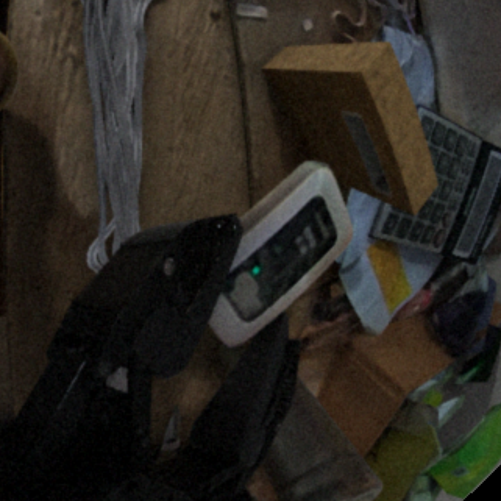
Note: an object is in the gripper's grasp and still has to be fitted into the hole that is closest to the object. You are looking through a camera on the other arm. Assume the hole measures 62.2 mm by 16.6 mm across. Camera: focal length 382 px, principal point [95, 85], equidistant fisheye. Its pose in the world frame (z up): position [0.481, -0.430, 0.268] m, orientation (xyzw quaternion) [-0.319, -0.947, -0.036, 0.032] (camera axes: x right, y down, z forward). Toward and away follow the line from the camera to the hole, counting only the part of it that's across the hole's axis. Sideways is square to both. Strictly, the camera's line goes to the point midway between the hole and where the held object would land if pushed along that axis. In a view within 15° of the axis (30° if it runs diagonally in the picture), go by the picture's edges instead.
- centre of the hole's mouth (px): [369, 156]
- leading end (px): [336, 196]
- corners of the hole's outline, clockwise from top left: [342, 114], [361, 117], [391, 194], [374, 187]
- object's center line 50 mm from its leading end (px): [274, 256]
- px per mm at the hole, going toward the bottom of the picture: 1.6
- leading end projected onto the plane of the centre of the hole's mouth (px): [373, 155]
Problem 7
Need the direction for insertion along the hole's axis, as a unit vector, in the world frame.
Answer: [-1.00, 0.00, 0.00]
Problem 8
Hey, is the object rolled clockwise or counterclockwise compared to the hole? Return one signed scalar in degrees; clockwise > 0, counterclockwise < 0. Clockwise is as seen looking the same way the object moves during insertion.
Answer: -2.1
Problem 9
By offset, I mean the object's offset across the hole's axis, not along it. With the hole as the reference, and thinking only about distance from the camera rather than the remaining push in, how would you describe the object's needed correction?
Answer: Further from the camera
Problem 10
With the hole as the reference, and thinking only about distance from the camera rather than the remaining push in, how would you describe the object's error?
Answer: Closer to the camera than the target
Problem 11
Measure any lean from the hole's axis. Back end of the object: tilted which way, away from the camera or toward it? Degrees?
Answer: Toward the camera, 8.3°
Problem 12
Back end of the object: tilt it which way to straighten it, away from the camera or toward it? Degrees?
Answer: Away from the camera, 8.3°
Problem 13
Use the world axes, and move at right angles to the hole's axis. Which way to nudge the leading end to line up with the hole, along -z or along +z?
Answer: -z
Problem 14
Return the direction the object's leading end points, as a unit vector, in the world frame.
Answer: [-0.99, 0.08, -0.12]
